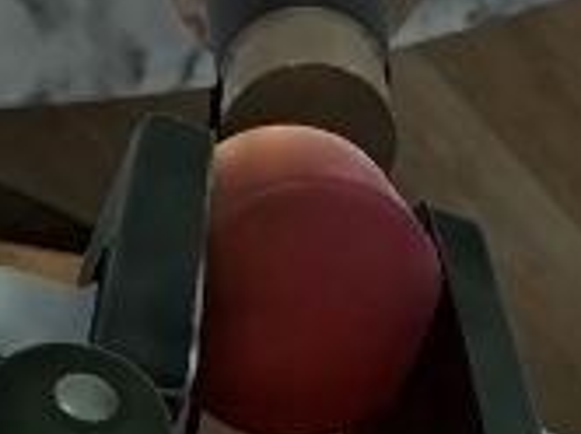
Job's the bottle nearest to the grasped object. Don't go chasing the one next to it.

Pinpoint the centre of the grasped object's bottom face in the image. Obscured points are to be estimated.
(279,242)
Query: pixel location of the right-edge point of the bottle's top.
(399,140)
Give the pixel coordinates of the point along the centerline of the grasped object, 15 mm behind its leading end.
(301,300)
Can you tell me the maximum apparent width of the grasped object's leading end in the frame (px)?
248 px
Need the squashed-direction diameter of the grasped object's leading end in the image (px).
227 px
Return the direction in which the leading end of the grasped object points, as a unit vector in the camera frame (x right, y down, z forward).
[-0.12, -0.26, 0.96]
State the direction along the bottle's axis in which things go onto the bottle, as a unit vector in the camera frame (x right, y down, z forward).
[0.00, -0.44, 0.90]
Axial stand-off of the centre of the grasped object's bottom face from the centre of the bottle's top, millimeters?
22 mm
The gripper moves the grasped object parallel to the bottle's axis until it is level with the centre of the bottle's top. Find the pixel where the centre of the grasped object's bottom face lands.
(276,144)
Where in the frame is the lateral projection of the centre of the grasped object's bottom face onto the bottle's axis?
(316,242)
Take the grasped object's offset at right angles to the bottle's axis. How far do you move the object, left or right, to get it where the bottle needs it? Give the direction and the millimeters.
4 mm right
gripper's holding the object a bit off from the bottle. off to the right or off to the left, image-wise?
to the left
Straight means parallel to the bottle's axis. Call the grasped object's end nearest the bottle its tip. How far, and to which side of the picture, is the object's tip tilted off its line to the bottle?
7° to the left
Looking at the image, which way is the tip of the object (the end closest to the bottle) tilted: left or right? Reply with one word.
left
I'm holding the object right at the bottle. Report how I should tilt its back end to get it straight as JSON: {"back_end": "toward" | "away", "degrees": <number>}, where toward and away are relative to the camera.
{"back_end": "away", "degrees": 10}
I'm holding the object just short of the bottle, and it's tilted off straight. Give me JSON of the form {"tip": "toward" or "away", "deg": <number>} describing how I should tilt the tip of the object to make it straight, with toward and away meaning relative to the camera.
{"tip": "toward", "deg": 10}
